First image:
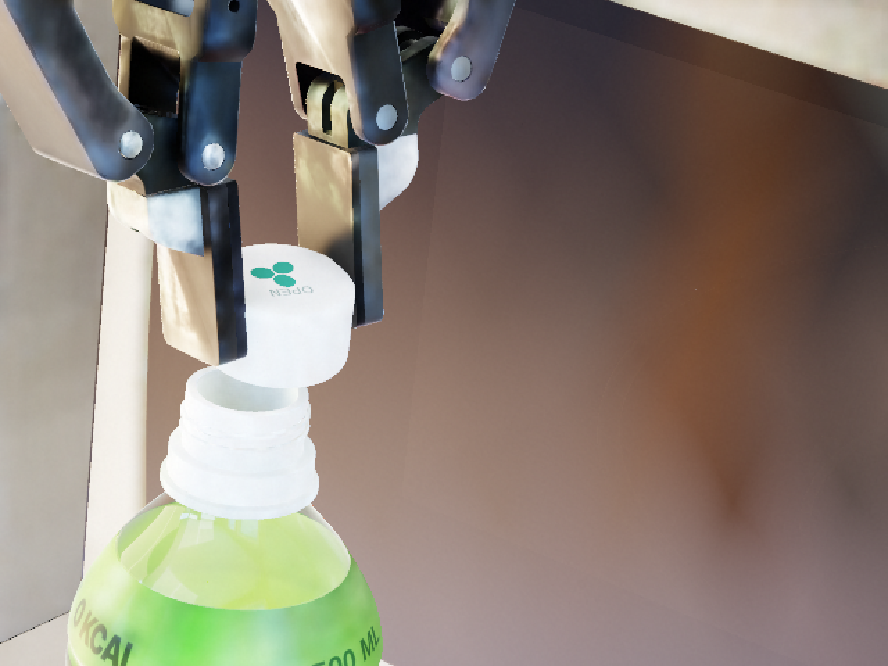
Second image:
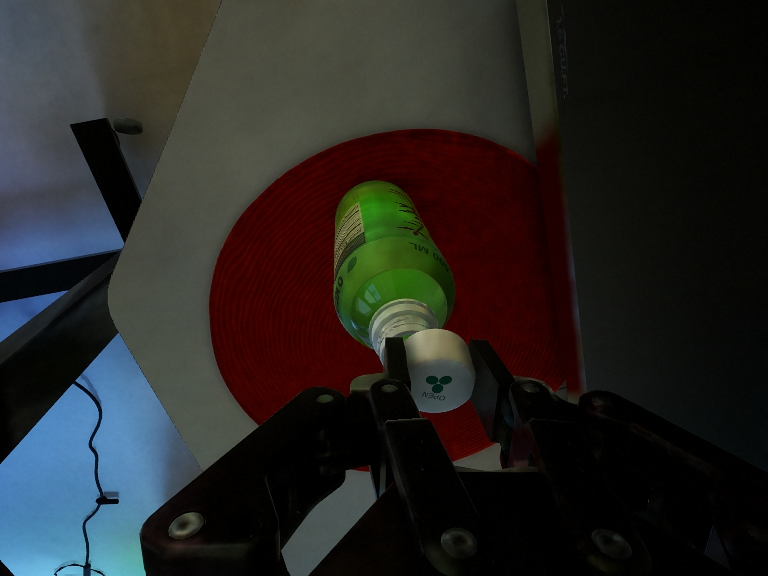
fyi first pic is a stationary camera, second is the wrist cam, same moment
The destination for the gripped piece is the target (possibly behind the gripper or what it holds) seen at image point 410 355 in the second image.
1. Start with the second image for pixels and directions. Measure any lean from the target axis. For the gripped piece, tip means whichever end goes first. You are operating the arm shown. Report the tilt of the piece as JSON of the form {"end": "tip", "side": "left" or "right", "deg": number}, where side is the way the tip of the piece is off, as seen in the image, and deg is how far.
{"end": "tip", "side": "right", "deg": 5}
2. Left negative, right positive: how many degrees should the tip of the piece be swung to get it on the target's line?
-5°
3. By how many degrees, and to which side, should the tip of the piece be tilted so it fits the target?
5° to the left
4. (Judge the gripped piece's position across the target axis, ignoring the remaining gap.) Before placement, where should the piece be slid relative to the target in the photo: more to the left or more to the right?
It should be slid more to the left.
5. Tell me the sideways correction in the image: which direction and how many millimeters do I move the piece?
Left, 8.7 mm
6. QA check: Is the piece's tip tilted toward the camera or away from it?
The tip is tilted 5° toward the camera.
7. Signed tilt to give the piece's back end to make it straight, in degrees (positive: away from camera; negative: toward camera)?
-5°
